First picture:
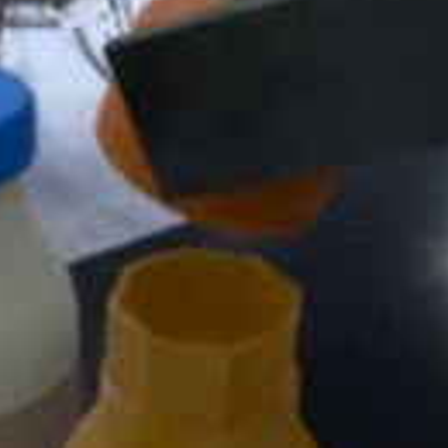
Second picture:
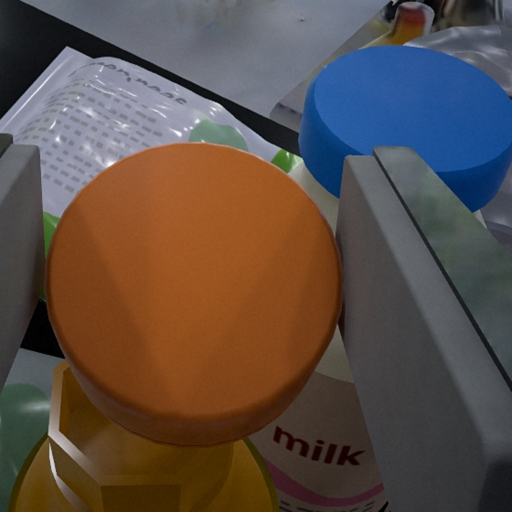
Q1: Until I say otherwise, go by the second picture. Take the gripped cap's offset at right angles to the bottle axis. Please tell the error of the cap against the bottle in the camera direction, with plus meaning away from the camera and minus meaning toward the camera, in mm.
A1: +2.0 mm

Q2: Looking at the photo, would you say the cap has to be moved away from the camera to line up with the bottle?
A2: No

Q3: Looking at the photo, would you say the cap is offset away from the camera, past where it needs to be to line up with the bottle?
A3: Yes

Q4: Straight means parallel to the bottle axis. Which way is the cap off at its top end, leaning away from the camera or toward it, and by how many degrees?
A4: Toward the camera, 19°

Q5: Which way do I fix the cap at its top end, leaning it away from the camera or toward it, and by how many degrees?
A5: Away from the camera, 19°

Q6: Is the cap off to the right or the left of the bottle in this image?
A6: The right

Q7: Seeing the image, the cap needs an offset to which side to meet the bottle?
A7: The left
